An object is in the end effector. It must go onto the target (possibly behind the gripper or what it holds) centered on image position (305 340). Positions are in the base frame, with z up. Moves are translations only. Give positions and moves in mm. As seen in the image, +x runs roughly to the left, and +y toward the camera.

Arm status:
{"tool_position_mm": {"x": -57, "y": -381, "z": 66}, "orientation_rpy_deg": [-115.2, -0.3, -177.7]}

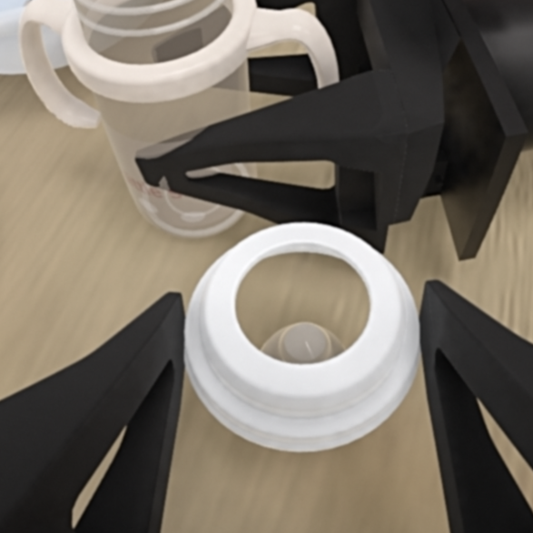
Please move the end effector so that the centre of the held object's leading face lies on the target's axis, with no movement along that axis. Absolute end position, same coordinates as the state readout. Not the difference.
{"x": -58, "y": -383, "z": 66}

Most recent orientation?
[-115.2, -0.3, -177.7]

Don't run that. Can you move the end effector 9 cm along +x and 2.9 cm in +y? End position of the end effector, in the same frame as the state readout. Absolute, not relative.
{"x": 33, "y": -352, "z": 66}
